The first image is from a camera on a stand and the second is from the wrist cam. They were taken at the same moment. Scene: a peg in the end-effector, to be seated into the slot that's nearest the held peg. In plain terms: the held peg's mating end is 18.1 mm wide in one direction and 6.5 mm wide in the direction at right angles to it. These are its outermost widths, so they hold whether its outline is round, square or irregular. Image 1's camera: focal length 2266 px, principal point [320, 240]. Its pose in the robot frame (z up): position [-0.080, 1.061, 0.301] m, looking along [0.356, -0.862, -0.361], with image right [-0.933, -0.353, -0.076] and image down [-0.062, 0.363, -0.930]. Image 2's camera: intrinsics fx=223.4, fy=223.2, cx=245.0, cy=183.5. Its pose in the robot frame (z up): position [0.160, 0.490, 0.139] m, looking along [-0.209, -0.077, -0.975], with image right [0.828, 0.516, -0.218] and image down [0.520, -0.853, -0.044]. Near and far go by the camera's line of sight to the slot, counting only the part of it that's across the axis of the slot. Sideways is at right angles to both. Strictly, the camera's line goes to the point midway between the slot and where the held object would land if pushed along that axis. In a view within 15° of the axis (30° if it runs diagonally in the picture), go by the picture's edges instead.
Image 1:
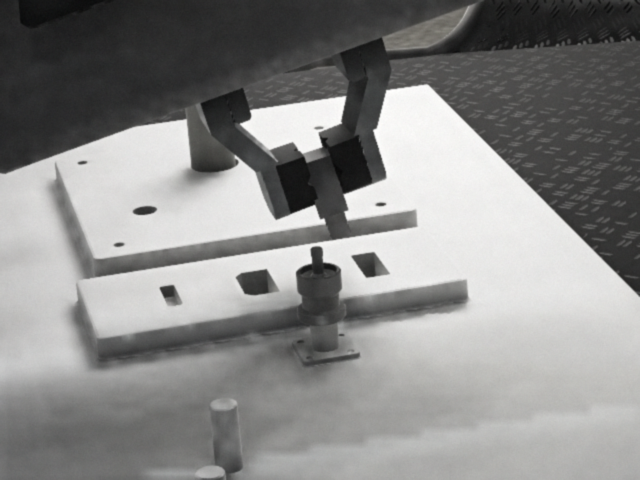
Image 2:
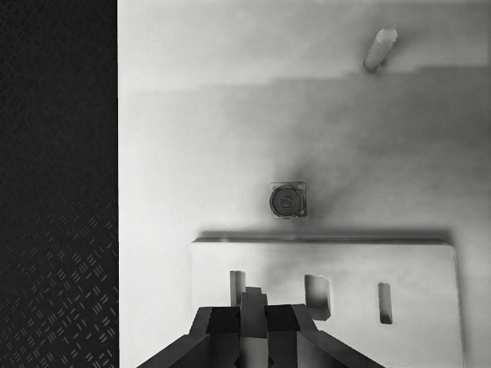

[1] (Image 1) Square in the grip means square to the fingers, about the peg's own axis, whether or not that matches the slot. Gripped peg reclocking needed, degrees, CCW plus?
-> +6°
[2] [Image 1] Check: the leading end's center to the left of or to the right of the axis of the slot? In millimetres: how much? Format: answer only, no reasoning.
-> left, 9.4 mm
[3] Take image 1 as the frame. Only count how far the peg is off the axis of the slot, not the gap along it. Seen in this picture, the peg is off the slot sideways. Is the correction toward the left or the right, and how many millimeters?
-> Toward the right, 9.4 mm
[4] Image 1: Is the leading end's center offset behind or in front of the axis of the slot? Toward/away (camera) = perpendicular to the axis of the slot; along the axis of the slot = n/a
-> in front
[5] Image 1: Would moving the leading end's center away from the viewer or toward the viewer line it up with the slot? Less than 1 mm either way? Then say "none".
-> away
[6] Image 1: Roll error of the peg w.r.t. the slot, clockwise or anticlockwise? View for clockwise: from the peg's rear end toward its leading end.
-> clockwise
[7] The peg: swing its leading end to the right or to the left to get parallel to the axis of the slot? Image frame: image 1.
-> left
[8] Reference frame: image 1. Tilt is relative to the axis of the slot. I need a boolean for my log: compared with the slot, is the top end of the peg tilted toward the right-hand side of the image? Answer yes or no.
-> no
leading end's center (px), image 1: [337, 227]
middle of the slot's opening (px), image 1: [370, 264]
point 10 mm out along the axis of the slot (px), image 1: [368, 235]
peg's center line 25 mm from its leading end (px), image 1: [315, 156]
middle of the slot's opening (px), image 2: [238, 292]
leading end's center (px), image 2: [251, 308]
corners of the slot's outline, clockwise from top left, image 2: [229, 270], [245, 271], [246, 314], [230, 313]
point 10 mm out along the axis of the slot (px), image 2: [232, 302]
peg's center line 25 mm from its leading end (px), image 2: [253, 352]
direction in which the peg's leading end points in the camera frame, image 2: [0.00, 0.03, 1.00]
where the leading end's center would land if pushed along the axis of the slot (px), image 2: [257, 294]
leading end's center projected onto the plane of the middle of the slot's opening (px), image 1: [341, 268]
